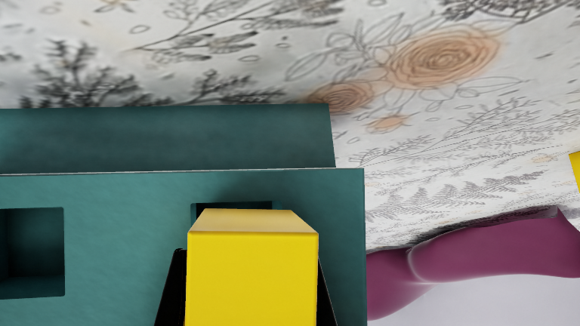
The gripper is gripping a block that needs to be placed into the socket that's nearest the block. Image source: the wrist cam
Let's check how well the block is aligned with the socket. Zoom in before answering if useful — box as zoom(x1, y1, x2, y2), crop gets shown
zoom(120, 106, 340, 326)
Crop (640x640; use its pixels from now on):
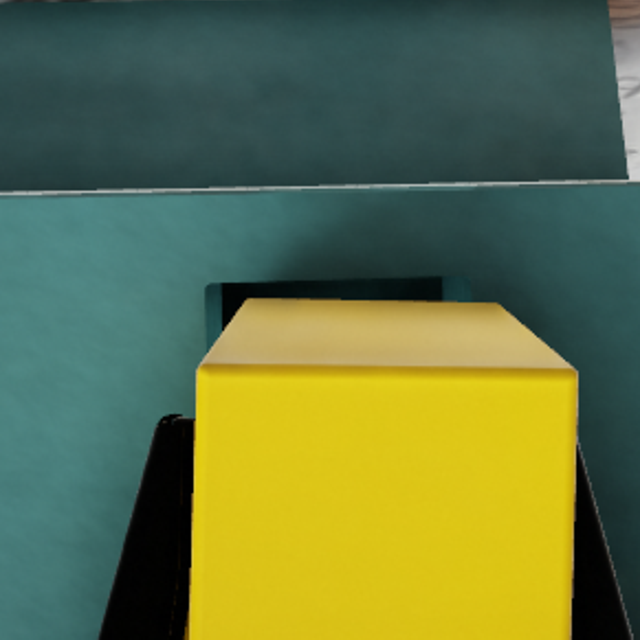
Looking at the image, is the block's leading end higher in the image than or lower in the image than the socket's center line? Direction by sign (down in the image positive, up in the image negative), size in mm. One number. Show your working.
Leading end at [370, 417], socket at [342, 403]
Gap along the axis ≈ 1.2 mm
Pushed straight in, it lands at [369, 415]
Its miss has a component of 13.2 px down in the image
Scale that way ≈ 9.54 px/mm
Offset = 13.2 / 9.54 = 1.4 mm
So: 1.4
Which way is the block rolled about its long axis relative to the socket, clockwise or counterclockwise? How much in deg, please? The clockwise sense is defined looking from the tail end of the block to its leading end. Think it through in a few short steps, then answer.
Across its leading end, its midline runs from [241, 416] to [496, 418]
Matched to the socket, that would run from [241, 422] to [496, 412]
So it's rolled about 3° clockwise
So: Clockwise, 3°
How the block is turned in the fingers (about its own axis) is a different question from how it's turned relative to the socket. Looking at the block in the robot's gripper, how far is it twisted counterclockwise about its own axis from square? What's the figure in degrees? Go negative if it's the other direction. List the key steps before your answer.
Across its leading end, its midline runs from [241, 416] to [496, 418]
Square in the fingers, that would run from [241, 418] to [496, 416]
So it's rolled about 1° clockwise
So: -1
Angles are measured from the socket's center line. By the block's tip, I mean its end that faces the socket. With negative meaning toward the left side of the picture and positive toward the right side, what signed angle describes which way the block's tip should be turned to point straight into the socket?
-2°
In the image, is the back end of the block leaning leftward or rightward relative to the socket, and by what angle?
Leftward, 2°
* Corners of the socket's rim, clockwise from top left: [204, 283], [471, 275], [475, 519], [209, 533]
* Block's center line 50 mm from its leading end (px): [386, 545]
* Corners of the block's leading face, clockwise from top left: [245, 297], [499, 301], [493, 536], [237, 535]
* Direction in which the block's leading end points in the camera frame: [-0.11, 0.00, 0.99]
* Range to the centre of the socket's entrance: 15.0 cm
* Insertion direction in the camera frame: [-0.14, 0.01, 0.99]
